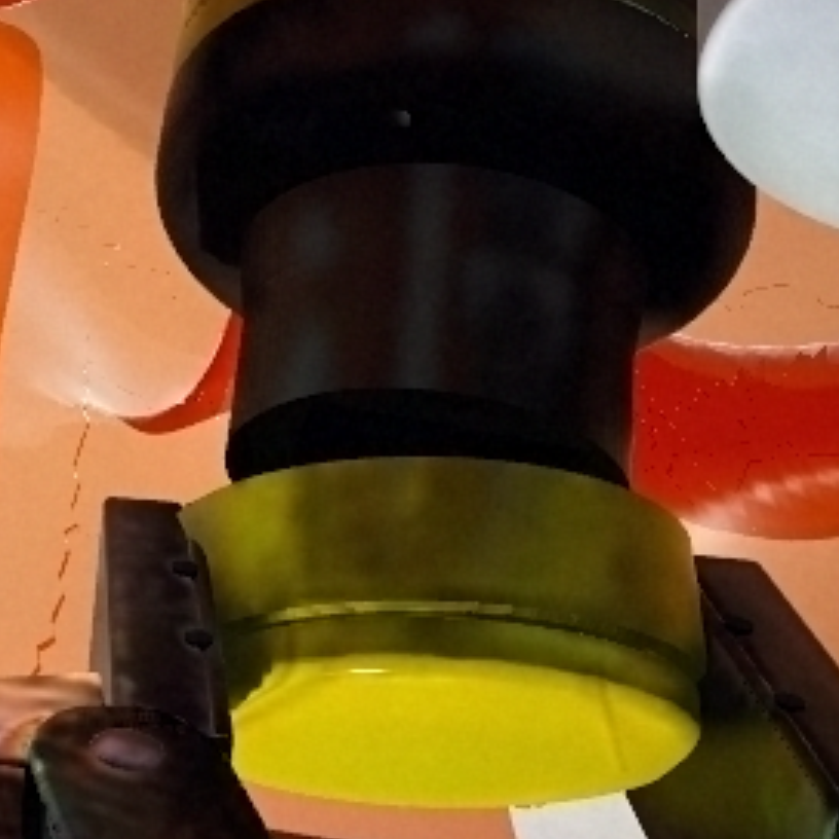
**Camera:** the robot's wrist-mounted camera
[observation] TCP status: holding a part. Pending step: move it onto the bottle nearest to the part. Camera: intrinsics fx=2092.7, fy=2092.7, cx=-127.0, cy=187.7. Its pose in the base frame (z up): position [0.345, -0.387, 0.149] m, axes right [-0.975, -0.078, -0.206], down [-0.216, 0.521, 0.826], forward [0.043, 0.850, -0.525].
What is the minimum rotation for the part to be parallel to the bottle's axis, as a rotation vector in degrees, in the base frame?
[3, 7, 0]

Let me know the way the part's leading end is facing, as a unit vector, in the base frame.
[0.12, -0.05, -0.99]

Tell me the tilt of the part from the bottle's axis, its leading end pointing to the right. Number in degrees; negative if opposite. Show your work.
Leading end at (419, 554)
10 mm back along its center line: (424, 680)
If it were straight, that would be at (410, 676)
The difference has a component of 14.3 px to the right
At about 13.79 px/mm, that's 14.3 / 13.79 = 1.0 mm
Its tail end leans asin(1.0 / 10) = 6° that way, so its leading end points to the left
Final answer: -6

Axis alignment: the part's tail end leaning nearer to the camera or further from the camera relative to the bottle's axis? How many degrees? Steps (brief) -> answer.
If it were straight, the part would be seen about 66° from end-on
It's seen about 70° from end-on
Its tail end leans 70 - 66 = 4° further from the camera, so its leading end points nearer to the camera
Final answer: Further, 4°
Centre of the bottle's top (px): (423, 484)
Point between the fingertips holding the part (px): (406, 641)
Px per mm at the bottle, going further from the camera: 5.6
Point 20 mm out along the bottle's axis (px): (405, 726)
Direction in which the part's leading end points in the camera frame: [0.09, -0.87, 0.48]
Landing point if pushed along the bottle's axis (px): (425, 483)
